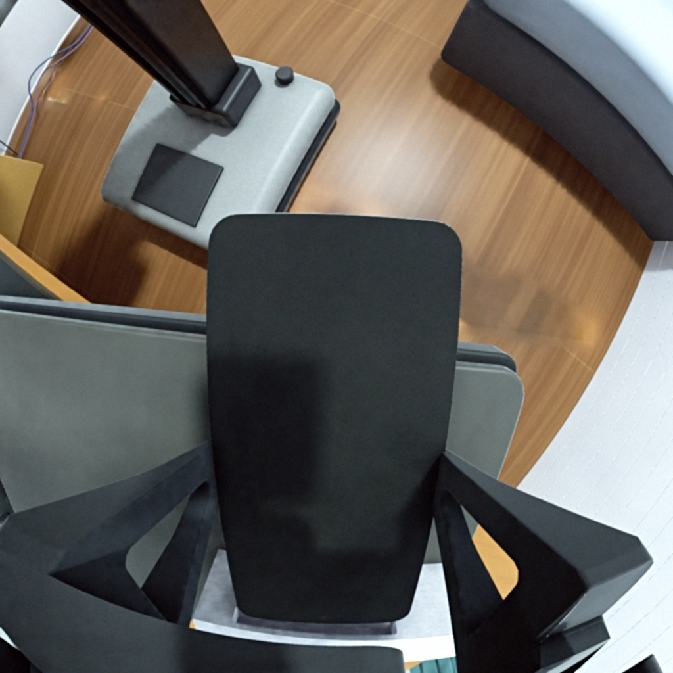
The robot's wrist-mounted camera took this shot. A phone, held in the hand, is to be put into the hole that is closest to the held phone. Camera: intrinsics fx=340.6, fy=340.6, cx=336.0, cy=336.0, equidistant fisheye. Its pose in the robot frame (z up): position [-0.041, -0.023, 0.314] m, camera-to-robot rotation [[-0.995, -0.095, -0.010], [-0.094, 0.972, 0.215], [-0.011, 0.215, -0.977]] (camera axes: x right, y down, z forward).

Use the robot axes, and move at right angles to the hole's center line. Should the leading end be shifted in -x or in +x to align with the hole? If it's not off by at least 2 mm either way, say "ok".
+x
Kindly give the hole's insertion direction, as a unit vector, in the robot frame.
[0.00, 1.00, 0.00]
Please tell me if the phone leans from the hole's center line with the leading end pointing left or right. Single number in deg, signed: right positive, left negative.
+4
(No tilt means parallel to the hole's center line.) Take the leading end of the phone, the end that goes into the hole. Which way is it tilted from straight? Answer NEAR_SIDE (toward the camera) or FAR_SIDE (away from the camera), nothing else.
NEAR_SIDE
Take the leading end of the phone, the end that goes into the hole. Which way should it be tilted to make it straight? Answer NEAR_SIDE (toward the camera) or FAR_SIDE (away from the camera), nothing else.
FAR_SIDE
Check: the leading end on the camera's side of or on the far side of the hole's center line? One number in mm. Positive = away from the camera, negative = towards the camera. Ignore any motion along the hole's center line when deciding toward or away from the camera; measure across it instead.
+0.5
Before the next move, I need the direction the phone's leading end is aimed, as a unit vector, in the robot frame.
[-0.06, 0.99, 0.10]
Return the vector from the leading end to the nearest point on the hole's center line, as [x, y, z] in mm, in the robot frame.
[3.2, 0.0, 0.3]
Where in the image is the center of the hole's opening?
(315, 624)
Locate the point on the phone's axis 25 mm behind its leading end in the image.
(324, 584)
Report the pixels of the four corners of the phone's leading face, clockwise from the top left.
(250, 603), (396, 608), (399, 622), (246, 618)
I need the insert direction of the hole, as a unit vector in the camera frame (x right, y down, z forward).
[-0.09, 0.97, 0.21]
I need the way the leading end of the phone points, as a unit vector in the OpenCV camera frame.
[-0.04, 0.99, 0.12]
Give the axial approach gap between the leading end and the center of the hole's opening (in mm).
8.0
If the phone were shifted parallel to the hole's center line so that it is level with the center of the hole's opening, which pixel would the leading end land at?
(322, 624)
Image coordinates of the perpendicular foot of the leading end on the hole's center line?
(316, 617)
